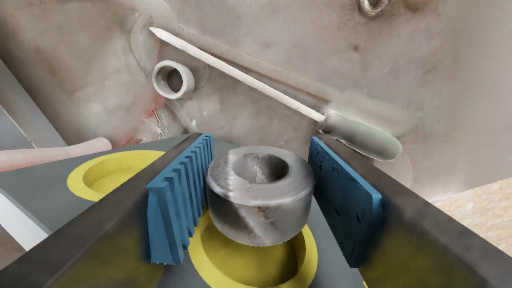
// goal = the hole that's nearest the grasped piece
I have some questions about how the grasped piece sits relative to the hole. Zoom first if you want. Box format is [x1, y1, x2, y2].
[160, 58, 390, 288]
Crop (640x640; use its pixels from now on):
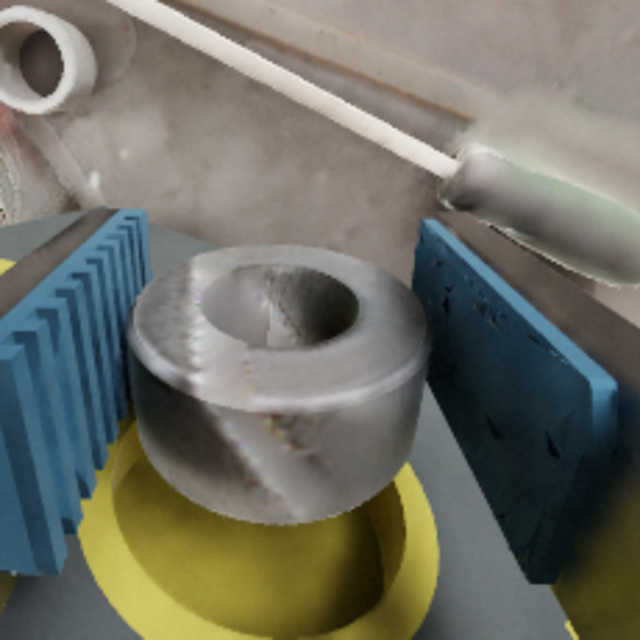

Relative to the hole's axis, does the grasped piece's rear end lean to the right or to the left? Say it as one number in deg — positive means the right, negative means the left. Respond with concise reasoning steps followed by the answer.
Leading end at [275, 398]
10 mm back along its center line: [277, 345]
If it were straight, that would be at [290, 344]
The difference has a component of 12.1 px to the left
At about 6.59 px/mm, that's 12.1 / 6.59 = 1.8 mm
Its rear end leans asin(1.8 / 10) = 10° that way, so its leading end points to the right
So: -10

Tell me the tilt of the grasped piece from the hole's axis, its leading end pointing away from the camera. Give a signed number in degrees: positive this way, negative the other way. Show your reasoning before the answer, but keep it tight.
Leading end at [275, 398]
10 mm back along its center line: [277, 345]
If it were straight, that would be at [290, 344]
The difference has a component of 3.6 px nearer to the camera
At about 3.33 px/mm, that's 3.6 / 3.33 = 1.1 mm
Its rear end leans asin(1.1 / 10) = 6° that way, so its leading end points further from the camera
So: 6

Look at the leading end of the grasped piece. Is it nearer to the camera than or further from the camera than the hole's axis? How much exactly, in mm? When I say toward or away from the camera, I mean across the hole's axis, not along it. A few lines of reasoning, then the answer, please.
Leading end at [275, 398], hole at [262, 471]
Gap along the axis ≈ 8.2 mm
Pushed straight in, it lands at [264, 438]
Its miss has a component of 31.5 px further from the camera
Scale that way ≈ 4.67 px/mm
Offset = 31.5 / 4.67 = 6.7 mm
So: Further, 6.7 mm
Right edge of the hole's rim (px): [406, 521]
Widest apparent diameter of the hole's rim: 306 px
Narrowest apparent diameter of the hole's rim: 244 px
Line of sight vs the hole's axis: 46°
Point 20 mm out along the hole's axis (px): [294, 359]
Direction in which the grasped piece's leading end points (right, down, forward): [-0.02, 0.93, 0.38]
